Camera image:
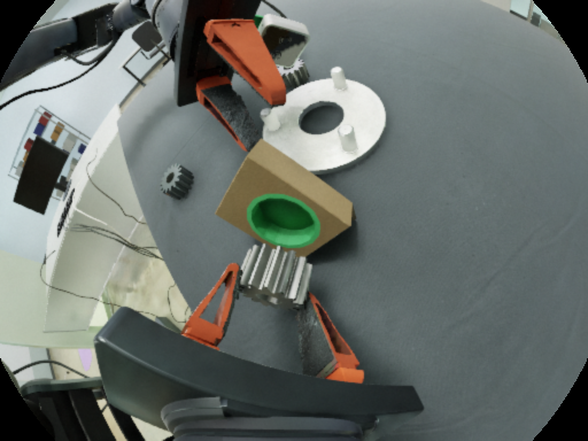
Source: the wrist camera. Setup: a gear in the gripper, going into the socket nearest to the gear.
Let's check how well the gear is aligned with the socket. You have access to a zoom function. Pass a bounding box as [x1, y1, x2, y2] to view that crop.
[210, 150, 360, 300]
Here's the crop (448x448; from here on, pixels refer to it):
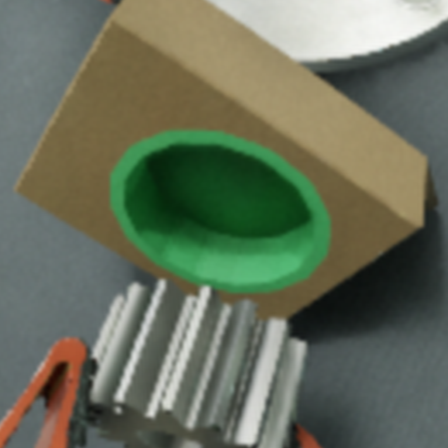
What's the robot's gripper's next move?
Swing the gear's rear end 7.8 degrees toward the camera, pivoting on its leading end. Shift the gear 6.8 mm left and 8.5 mm toward the camera. Then slide it straight in.
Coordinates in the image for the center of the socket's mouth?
(216, 220)
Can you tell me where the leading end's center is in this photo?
(210, 334)
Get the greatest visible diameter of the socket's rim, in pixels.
197 px
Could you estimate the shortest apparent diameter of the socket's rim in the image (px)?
131 px
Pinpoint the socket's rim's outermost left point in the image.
(123, 188)
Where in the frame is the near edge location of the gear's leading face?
(228, 290)
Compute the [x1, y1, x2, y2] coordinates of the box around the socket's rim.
[123, 143, 314, 284]
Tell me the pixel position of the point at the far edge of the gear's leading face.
(197, 368)
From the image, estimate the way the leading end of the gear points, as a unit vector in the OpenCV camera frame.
[0.25, -0.78, 0.58]
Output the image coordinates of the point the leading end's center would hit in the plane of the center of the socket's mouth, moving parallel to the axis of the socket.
(237, 253)
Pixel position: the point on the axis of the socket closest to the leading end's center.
(186, 302)
